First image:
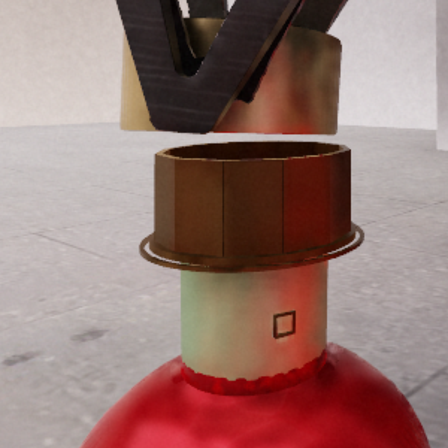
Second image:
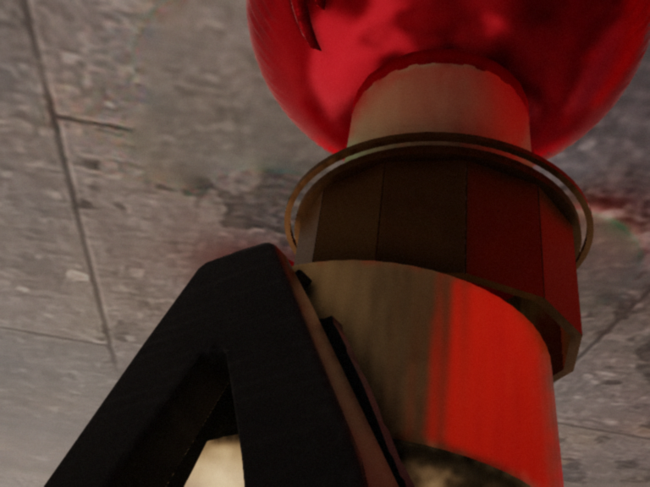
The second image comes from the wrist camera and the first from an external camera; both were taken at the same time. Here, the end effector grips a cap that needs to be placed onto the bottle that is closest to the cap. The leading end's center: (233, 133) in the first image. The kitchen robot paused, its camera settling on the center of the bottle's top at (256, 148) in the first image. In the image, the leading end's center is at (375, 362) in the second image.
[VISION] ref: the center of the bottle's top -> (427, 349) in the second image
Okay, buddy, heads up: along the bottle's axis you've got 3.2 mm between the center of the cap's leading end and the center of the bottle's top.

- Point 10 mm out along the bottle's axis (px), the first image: (256, 103)
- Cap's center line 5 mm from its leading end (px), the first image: (234, 111)
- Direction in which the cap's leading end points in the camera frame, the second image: [0.14, -0.77, 0.62]
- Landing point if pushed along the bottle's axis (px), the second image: (377, 342)
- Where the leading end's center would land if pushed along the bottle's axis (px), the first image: (233, 147)
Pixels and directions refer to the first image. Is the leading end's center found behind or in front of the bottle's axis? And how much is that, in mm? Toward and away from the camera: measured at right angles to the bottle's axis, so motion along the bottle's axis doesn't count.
Behind, 5.3 mm
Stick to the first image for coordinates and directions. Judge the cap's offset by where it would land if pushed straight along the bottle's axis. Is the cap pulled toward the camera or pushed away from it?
pushed
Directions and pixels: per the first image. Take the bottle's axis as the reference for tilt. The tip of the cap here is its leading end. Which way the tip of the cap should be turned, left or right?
It should be turned to the right.
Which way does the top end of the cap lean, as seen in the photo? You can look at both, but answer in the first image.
Right
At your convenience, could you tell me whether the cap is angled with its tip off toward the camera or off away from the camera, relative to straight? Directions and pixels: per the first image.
Toward
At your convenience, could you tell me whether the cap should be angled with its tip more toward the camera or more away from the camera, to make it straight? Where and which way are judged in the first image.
Away
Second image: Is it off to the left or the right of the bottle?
left
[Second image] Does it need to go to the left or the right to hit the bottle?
right
